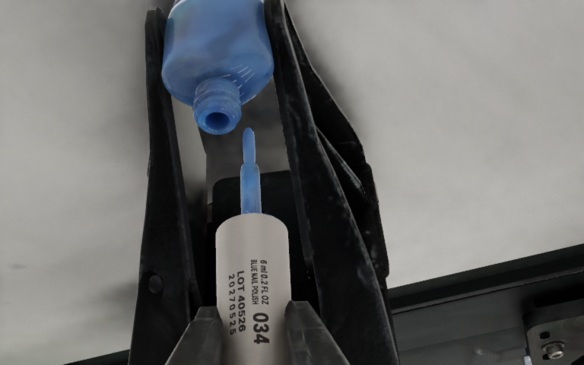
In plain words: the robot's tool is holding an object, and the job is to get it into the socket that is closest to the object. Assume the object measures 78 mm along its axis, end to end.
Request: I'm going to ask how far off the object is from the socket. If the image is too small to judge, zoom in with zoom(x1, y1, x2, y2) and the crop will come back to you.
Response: zoom(190, 100, 320, 230)
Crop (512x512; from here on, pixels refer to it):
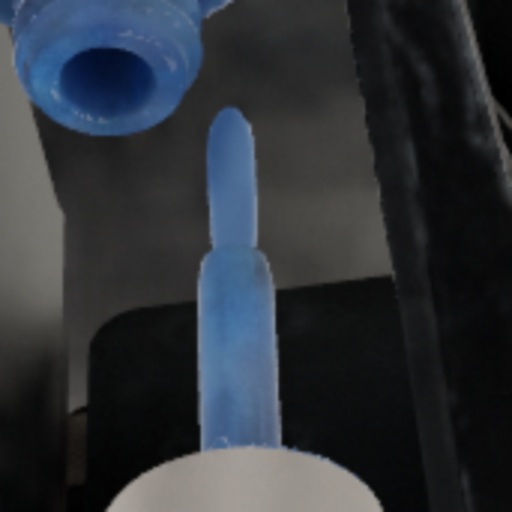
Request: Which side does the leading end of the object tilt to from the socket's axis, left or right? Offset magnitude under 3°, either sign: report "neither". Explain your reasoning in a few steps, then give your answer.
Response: Leading end at [229, 114]
30 mm back along its center line: [241, 473]
If it were straight, that would be at [246, 479]
The difference has a component of 5.0 px left
At about 16.73 px/mm, that's 5.0 / 16.73 = 0.3 mm
Its tail end leans asin(0.3 / 30) = 1° that way, so its leading end points right
Final answer: neither
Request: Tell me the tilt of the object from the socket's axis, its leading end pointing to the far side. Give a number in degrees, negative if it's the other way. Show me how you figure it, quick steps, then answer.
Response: Leading end at [229, 114]
30 mm back along its center line: [241, 473]
If it were straight, that would be at [246, 479]
The difference has a component of 6.5 px to the near side
At about 9.79 px/mm, that's 6.5 / 9.79 = 0.7 mm
Its tail end leans asin(0.7 / 30) = 1° that way, so its leading end points to the far side
Final answer: 1
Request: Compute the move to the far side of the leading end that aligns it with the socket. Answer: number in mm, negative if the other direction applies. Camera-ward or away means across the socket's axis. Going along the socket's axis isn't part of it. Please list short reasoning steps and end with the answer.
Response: Leading end at [229, 114], socket at [107, 82]
Gap along the axis ≈ 1.7 mm
Pushed straight in, it lands at [228, 96]
Its miss has a component of 15.7 px to the far side
Scale that way ≈ 10.45 px/mm
Offset = 15.7 / 10.45 = 1.5 mm
Final answer: -1.5
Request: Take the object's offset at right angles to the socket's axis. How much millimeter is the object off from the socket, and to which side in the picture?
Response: 8.1 mm to the right
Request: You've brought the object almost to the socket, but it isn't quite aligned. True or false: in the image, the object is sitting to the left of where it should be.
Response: False
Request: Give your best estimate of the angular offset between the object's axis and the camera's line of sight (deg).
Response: 45°
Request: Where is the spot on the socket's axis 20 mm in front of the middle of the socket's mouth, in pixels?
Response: [108, 315]
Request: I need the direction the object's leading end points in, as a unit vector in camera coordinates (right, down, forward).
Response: [-0.07, -0.76, 0.64]
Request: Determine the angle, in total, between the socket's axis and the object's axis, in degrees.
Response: 1°
